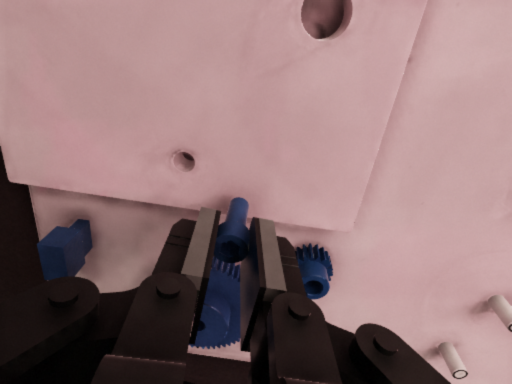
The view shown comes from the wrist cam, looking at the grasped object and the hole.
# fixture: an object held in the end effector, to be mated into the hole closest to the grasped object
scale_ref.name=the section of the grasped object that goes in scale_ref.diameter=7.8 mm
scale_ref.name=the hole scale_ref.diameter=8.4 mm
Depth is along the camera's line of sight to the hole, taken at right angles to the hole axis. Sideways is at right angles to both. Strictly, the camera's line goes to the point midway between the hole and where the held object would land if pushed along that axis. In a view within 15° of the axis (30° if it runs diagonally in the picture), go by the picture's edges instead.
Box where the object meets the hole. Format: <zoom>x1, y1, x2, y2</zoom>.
<zoom>170, 90, 370, 290</zoom>
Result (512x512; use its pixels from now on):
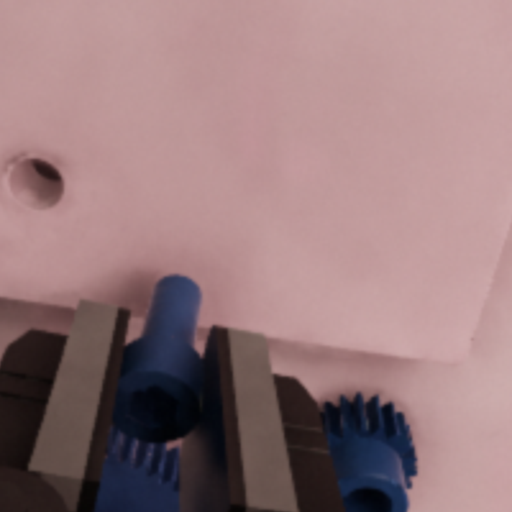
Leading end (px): (177, 294)
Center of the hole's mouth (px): (35, 185)
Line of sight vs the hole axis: 26.6 degrees
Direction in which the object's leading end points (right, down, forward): [0.07, -0.51, 0.86]
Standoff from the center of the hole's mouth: 8.0 mm
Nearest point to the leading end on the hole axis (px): (22, 205)
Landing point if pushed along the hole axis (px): (182, 270)
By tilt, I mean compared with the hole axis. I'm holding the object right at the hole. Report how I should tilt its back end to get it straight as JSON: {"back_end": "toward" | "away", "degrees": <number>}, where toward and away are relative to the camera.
{"back_end": "toward", "degrees": 3.9}
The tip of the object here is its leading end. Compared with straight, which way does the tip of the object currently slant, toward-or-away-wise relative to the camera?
Toward the camera
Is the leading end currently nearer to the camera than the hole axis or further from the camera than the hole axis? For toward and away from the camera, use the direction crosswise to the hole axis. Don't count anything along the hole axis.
Further
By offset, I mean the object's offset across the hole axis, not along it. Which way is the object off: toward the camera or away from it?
Away from the camera, 4.1 mm.
